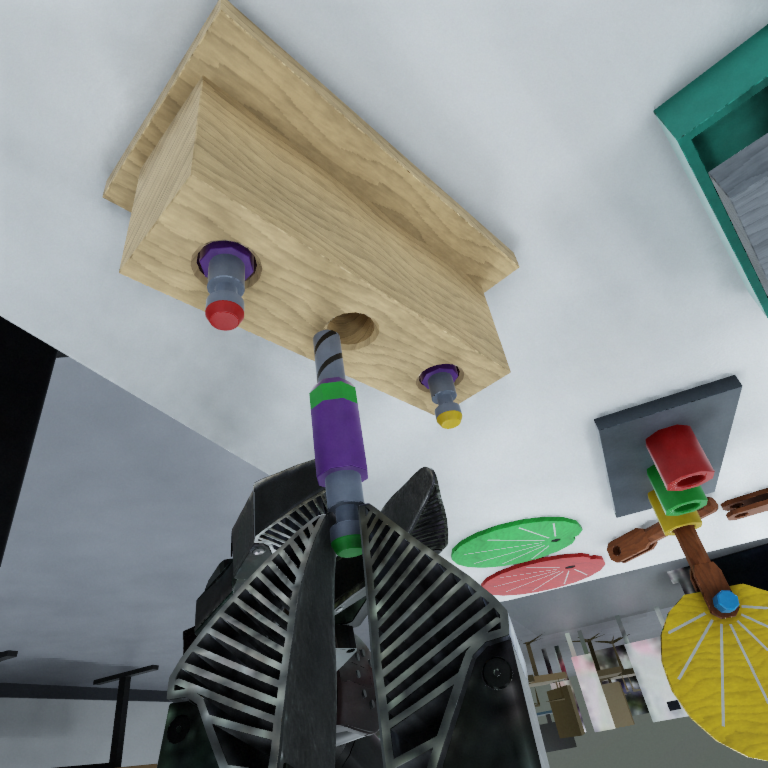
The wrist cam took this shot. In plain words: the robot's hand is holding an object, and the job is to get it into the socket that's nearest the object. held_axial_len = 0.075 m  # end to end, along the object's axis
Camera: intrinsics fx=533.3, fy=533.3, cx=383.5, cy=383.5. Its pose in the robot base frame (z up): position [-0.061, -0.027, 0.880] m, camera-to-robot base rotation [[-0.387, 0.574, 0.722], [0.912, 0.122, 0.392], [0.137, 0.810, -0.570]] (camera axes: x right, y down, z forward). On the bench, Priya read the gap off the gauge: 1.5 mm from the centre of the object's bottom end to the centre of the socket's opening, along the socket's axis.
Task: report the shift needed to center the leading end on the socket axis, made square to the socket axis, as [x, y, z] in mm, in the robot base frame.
[-0.4, 9.2, 0.0]
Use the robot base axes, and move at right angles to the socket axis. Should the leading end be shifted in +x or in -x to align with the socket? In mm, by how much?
0 mm
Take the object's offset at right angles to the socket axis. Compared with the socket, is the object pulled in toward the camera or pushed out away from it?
Pulled in
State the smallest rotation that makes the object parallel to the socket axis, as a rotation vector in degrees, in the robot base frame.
[1, 0, 0]
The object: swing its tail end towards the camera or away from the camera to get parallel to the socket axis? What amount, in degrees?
0 degrees
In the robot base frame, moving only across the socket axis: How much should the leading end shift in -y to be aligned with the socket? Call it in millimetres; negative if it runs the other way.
-9
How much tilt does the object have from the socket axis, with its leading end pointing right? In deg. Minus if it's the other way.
-1
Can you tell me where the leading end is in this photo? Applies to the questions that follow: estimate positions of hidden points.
(325, 332)
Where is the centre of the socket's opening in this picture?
(351, 332)
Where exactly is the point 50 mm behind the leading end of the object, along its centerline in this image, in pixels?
(341, 465)
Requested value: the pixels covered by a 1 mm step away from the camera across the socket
1.9
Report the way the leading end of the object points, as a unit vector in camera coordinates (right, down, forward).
[-0.15, -0.81, 0.57]
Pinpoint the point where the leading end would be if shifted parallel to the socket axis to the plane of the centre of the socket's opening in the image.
(325, 328)
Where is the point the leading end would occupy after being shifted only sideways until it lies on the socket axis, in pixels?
(351, 335)
